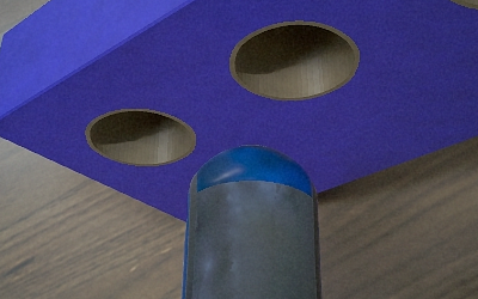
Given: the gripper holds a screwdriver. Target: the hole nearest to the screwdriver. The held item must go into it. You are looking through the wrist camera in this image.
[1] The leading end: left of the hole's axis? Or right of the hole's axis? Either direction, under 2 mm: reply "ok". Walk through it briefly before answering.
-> Leading end at x=251, y=156, hole at x=294, y=63
Gap along the axis ≈ 31.1 mm
Pushed straight in, it lands at x=250, y=63
Its miss has a component of 43.5 px left
Scale that way ≈ 3.42 px/mm
Offset = 43.5 / 3.42 = 12.7 mm
=> Left
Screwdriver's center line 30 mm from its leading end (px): x=251, y=262
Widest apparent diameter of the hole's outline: 120 px
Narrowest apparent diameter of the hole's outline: 73 px
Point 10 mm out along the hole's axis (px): x=295, y=91
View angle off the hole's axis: 53 degrees
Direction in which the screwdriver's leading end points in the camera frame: [0.02, -0.83, 0.55]
